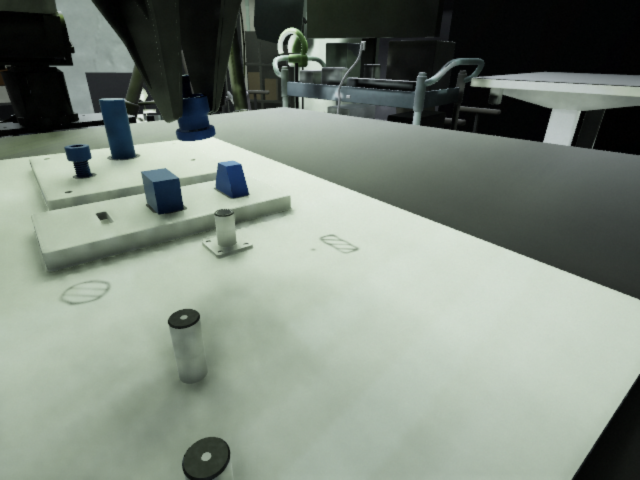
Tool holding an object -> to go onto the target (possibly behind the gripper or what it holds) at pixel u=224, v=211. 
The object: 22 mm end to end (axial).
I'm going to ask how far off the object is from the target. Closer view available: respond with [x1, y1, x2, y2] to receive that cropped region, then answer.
[100, 50, 340, 290]
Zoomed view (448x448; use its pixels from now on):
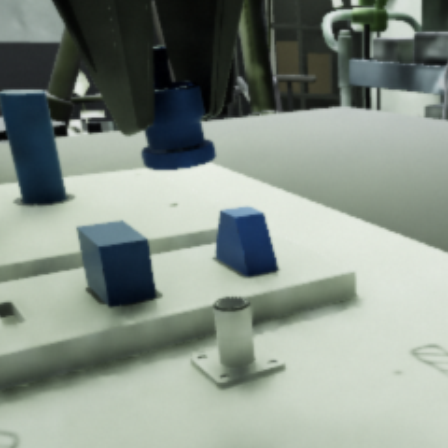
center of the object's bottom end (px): [180, 162]
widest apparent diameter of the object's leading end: 73 px
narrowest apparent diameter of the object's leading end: 15 px
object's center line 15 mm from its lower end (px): [164, 86]
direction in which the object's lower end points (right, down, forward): [0.06, 0.88, 0.48]
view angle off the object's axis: 78 deg
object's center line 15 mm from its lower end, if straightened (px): [171, 85]
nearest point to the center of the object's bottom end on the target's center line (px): [217, 159]
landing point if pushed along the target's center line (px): [198, 307]
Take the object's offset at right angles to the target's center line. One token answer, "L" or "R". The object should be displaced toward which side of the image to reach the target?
R
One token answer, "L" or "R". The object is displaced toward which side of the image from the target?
L
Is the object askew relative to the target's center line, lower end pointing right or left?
right
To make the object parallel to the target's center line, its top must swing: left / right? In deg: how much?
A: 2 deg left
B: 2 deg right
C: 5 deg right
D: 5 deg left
C
